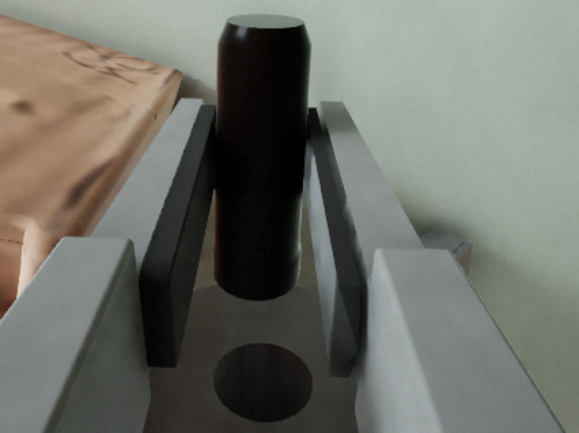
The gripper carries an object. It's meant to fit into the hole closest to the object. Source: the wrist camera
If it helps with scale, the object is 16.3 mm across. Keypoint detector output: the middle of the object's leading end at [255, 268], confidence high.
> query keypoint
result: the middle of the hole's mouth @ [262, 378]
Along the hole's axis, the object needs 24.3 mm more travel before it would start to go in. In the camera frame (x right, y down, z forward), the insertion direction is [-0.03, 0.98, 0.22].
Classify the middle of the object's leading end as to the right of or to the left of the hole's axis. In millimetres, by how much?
2.2 mm left
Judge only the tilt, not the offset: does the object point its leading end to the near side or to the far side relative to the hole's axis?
Far side
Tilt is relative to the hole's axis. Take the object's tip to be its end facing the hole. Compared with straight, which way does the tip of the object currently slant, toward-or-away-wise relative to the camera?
Away from the camera
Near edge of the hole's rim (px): [261, 422]
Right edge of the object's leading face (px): [299, 271]
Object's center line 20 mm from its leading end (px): [259, 175]
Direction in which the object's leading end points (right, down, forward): [-0.02, 0.93, 0.36]
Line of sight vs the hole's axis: 47°
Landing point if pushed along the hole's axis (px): [251, 377]
